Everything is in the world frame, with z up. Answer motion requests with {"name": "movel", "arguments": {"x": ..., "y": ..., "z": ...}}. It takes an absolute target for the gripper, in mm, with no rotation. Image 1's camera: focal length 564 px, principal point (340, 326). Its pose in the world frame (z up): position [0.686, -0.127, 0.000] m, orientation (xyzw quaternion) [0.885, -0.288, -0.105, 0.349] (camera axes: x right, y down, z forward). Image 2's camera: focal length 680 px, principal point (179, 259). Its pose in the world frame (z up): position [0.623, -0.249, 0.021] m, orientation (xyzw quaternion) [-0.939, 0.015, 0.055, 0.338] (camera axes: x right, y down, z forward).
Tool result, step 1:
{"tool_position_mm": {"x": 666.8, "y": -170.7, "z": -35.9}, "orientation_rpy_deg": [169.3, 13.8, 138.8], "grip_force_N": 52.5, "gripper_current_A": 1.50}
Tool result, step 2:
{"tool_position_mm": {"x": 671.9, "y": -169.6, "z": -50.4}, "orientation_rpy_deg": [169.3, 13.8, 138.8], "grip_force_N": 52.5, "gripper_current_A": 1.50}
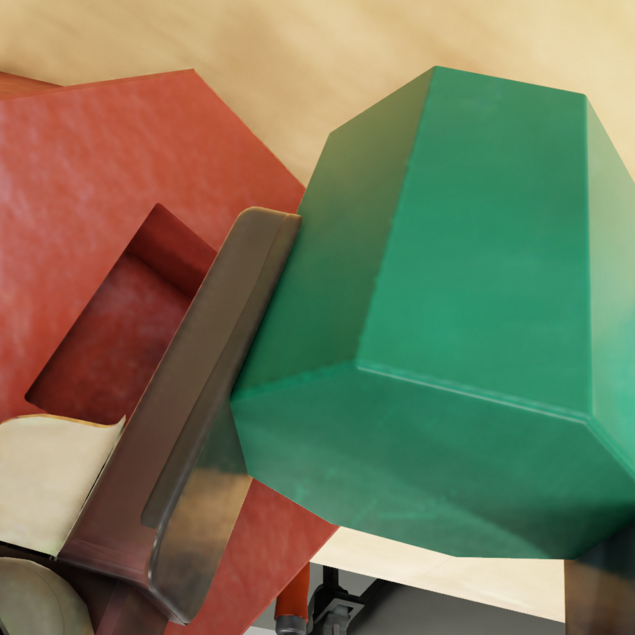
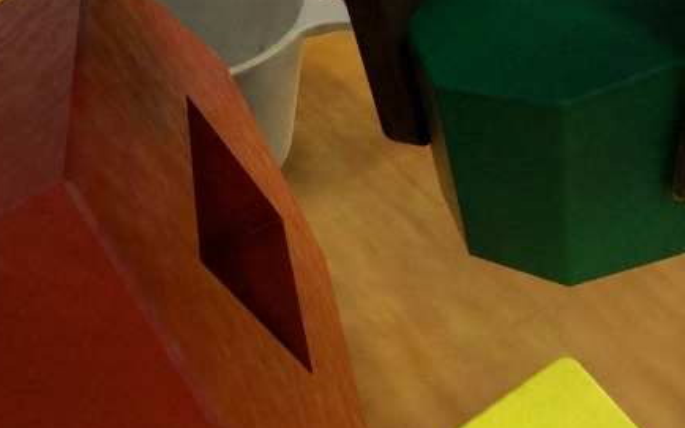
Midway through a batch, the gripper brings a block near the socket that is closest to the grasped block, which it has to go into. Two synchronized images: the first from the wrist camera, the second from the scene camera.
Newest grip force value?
52.5 N
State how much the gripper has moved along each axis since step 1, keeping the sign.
{"x": 5.1, "y": 1.1, "z": -14.5}
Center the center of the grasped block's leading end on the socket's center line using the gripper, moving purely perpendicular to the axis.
{"name": "movel", "arguments": {"x": 673.1, "y": -167.7, "z": -53.1}}
